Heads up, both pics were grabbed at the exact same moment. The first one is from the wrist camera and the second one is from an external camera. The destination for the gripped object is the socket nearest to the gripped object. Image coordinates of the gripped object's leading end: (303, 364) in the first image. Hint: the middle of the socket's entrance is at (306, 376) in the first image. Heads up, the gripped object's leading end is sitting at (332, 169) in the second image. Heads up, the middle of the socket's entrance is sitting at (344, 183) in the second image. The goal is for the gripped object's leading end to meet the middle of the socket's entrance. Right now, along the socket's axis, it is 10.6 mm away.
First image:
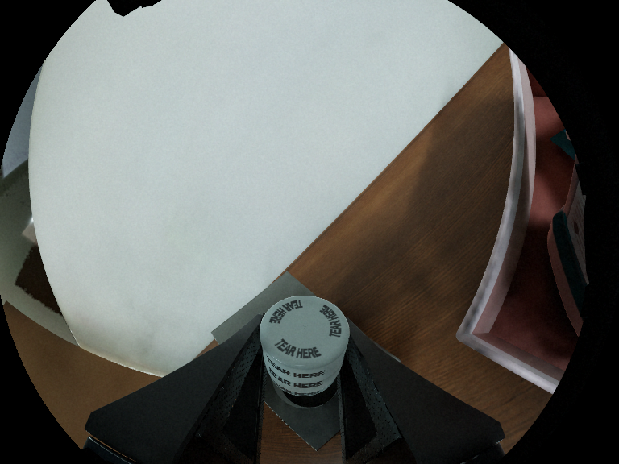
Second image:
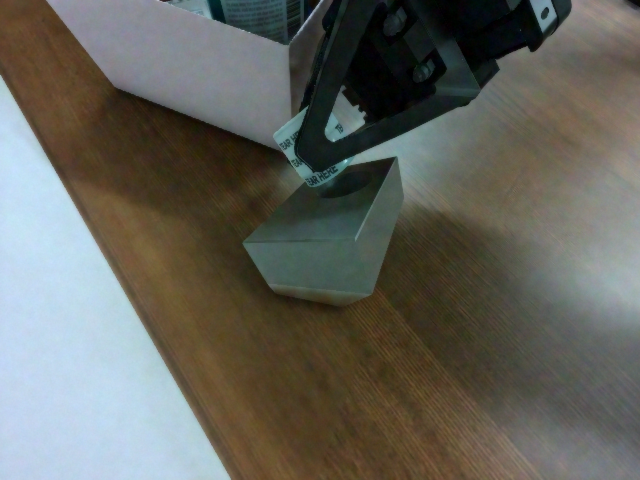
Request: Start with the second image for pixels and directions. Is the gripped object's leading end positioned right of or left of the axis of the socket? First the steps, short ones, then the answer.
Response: Leading end at (332, 169), socket at (344, 183)
Gap along the axis ≈ 10.6 mm
Pushed straight in, it lands at (337, 187)
Its miss has a component of 7.1 px left
Scale that way ≈ 1.74 px/mm
Offset = 7.1 / 1.74 = 4.1 mm
Answer: Left
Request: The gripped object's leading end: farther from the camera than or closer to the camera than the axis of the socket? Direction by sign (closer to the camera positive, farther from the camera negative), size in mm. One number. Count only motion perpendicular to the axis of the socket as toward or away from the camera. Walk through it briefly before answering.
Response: Leading end at (332, 169), socket at (344, 183)
Gap along the axis ≈ 10.6 mm
Pushed straight in, it lands at (337, 187)
Its miss has a component of 1.0 px closer to the camera
Scale that way ≈ 0.61 px/mm
Offset = 1.0 / 0.61 = 1.6 mm
Answer: 1.6
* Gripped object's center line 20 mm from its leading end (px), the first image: (304, 344)
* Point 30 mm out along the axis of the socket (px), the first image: (298, 367)
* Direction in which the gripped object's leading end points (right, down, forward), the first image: [-0.04, 0.86, 0.51]
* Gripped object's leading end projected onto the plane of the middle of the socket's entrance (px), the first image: (305, 367)
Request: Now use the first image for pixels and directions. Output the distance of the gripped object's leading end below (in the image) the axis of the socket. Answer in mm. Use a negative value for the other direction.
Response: -4.4
